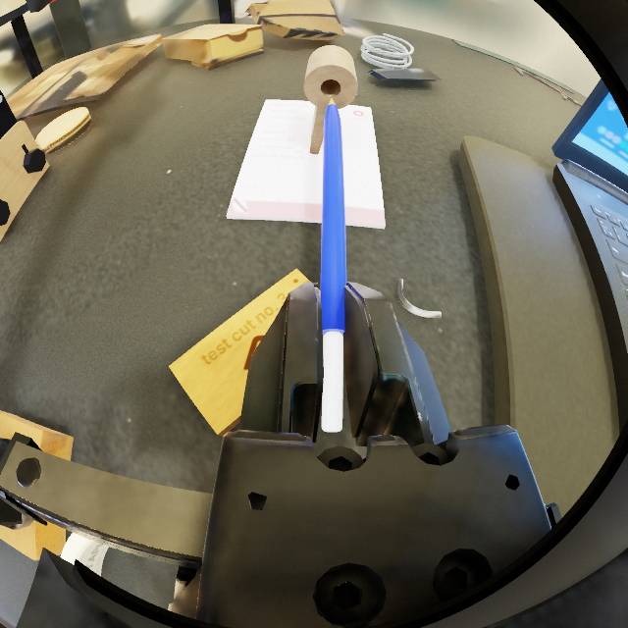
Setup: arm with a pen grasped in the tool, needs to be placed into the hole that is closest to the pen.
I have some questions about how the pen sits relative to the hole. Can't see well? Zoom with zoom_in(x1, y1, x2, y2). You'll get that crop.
zoom_in(270, 60, 370, 160)
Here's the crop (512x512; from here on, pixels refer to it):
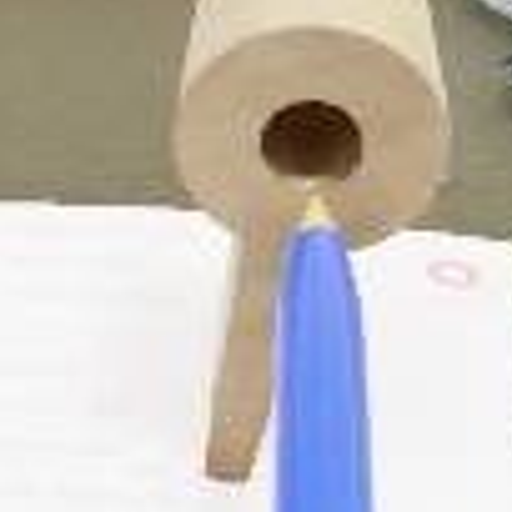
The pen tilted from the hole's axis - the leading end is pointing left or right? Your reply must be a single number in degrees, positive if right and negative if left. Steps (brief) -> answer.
Leading end at (315, 199)
30 mm back along its center line: (318, 354)
If it were straight, that would be at (314, 326)
The difference has a component of 4.1 px right
At about 10.57 px/mm, that's 4.1 / 10.57 = 0.4 mm
Its tail end leans asin(0.4 / 30) = 1° that way, so its leading end points left
=> -1
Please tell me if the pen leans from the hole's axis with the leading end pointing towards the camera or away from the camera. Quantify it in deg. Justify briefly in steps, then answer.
Leading end at (315, 199)
30 mm back along its center line: (318, 354)
If it were straight, that would be at (314, 326)
The difference has a component of 28.9 px away from the camera
At about 8.64 px/mm, that's 28.9 / 8.64 = 3.3 mm
Its tail end leans asin(3.3 / 30) = 6° that way, so its leading end points towards the camera
=> 6° towards
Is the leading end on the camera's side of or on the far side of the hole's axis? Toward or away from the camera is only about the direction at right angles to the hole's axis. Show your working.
Leading end at (315, 199), hole at (311, 145)
Gap along the axis ≈ 0.3 mm
Pushed straight in, it lands at (315, 197)
Its miss has a component of 52.6 px away from the camera
Scale that way ≈ 7.9 px/mm
Offset = 52.6 / 7.9 = 6.7 mm
=> far side
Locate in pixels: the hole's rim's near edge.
(312, 99)
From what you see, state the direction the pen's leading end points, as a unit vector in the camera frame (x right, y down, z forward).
[0.03, -0.94, 0.34]
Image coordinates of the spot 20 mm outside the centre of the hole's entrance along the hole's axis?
(311, 220)
